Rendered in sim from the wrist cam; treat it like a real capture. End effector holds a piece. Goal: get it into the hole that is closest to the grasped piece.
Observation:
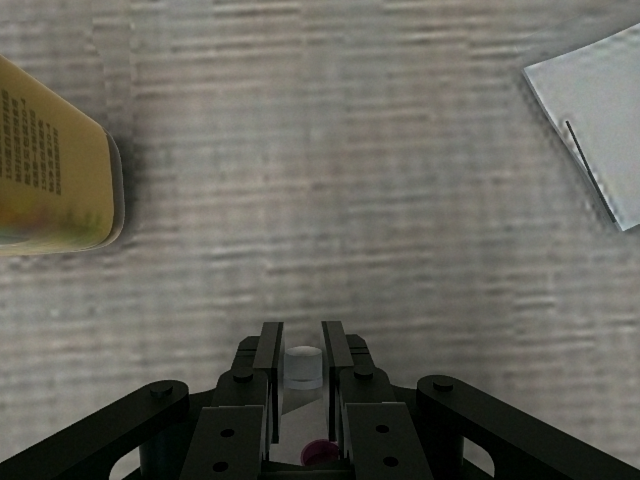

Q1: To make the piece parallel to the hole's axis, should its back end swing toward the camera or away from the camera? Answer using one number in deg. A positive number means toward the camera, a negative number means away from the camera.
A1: 23
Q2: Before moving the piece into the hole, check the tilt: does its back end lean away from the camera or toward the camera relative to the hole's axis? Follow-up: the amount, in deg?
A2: Away, 23 deg
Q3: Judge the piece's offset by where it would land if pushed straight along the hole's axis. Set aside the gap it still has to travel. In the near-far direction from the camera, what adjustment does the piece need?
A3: Move it farther from the camera.
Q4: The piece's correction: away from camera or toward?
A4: Away from the camera.
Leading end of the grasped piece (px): (303, 382)
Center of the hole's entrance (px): (323, 457)
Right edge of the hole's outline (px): (343, 457)
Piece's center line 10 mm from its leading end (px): (303, 352)
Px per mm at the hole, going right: 2.7
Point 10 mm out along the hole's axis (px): (323, 438)
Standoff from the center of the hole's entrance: 38.6 mm
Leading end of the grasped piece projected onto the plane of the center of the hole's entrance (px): (305, 463)
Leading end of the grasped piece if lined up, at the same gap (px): (323, 377)
